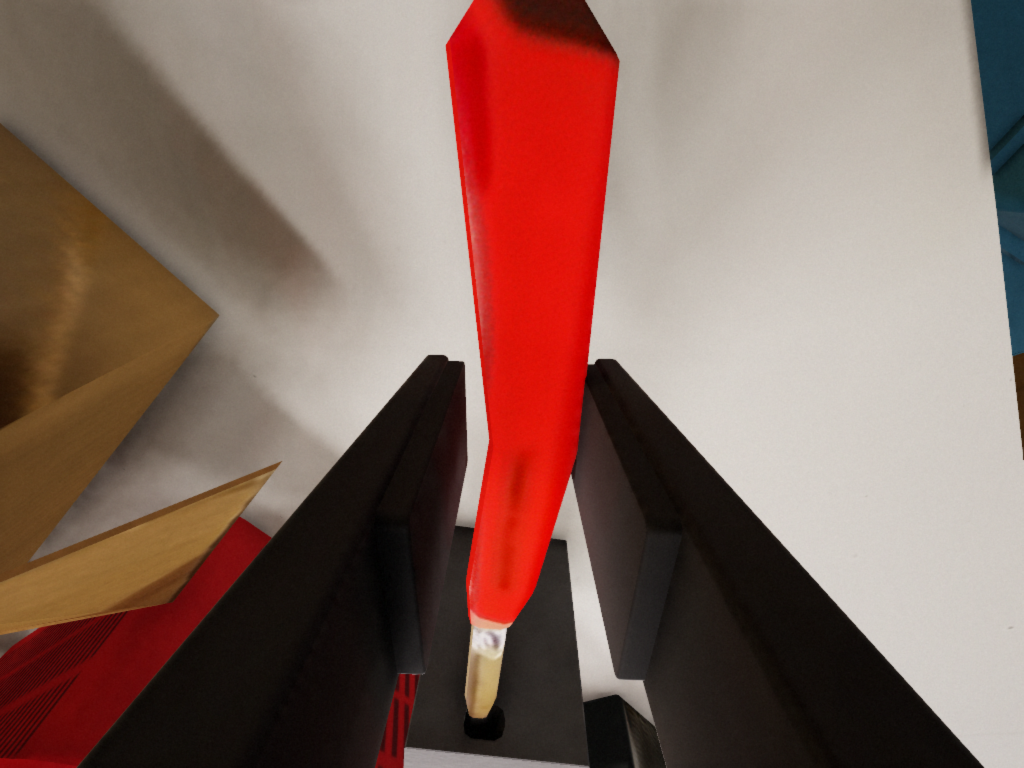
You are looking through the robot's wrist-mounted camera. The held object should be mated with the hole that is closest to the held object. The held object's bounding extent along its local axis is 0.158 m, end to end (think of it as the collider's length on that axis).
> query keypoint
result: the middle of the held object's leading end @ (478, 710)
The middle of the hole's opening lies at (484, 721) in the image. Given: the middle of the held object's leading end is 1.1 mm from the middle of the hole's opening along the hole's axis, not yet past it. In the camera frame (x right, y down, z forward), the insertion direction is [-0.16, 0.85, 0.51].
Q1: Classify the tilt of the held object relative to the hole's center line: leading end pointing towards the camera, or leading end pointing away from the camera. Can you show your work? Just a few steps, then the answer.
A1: If it were straight, the held object would be seen about 19° from end-on
It's seen about 26° from end-on
Its back end leans 26 - 19 = 7° away from the camera, so its leading end points towards the camera
Answer: Towards
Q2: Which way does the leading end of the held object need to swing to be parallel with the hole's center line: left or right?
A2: Left
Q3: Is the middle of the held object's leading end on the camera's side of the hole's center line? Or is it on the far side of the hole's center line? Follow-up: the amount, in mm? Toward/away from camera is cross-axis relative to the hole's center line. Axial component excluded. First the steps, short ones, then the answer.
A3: Leading end at (478, 710), hole at (484, 721)
Gap along the axis ≈ 1.1 mm
Pushed straight in, it lands at (478, 712)
Its miss has a component of 6.3 px away from the camera
Scale that way ≈ 4.21 px/mm
Offset = 6.3 / 4.21 = 1.5 mm
Answer: Far side, 1.5 mm
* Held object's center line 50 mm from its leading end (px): (490, 592)
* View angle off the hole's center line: 19°
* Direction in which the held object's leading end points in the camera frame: [-0.09, 0.91, 0.40]
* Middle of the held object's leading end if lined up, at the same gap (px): (484, 719)
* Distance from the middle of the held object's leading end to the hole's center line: 2.9 mm
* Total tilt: 8°
